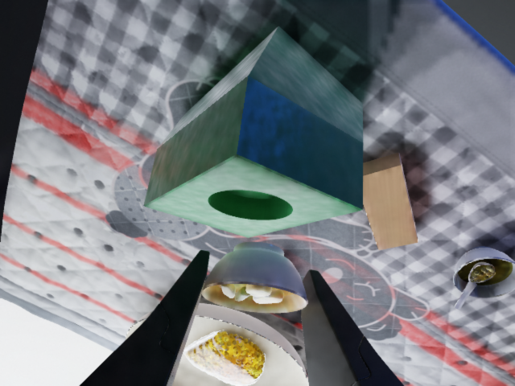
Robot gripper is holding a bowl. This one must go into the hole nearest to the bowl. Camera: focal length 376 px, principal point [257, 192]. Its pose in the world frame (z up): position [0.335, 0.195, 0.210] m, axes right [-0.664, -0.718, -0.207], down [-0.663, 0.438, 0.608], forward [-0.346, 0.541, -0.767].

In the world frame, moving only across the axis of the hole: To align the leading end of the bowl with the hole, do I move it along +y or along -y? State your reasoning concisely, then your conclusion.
Move right ≈ -6.3 mm, along [-0.74, -0.66, -0.13]
Move to the far side ≈ 14.2 mm, along [-0.54, 0.69, -0.48]
y: -6.3 × -0.66 + 14.2 × 0.69 = 14.0 mm
=> +y

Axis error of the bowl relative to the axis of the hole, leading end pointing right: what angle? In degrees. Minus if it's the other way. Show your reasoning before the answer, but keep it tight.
Leading end at [258, 251]
20 mm back along its center line: [254, 299]
If it were straight, that would be at [253, 300]
The difference has a component of 0.3 px right
At about 2.52 px/mm, that's 0.3 / 2.52 = 0.1 mm
Its rear end leans asin(0.1 / 20) = 0° that way
=> 0

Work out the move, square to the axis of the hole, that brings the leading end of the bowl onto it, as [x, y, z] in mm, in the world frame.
[-3.0, 14.0, -6.0]

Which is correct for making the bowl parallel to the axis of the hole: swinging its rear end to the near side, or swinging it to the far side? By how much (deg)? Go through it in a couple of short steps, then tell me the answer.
If it were straight, the bowl would be seen about 77° from end-on
It's seen about 69° from end-on
Its rear end leans 77 - 69 = 8° to the near side, so its leading end points to the far side
=> 8° to the far side

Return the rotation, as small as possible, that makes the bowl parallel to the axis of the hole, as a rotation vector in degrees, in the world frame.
[-6, -5, -1]

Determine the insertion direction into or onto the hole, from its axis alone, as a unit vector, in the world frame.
[0.41, -0.28, -0.87]

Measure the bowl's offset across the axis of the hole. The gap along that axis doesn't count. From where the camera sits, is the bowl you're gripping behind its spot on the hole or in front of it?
In front

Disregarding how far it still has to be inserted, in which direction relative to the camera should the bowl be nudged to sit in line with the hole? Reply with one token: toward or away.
away

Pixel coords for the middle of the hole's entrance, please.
[250, 206]

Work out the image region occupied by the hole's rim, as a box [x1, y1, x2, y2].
[207, 189, 292, 220]

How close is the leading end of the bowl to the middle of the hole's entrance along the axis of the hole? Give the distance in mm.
24.5 mm

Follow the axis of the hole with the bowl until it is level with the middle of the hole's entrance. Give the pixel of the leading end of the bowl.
[265, 197]
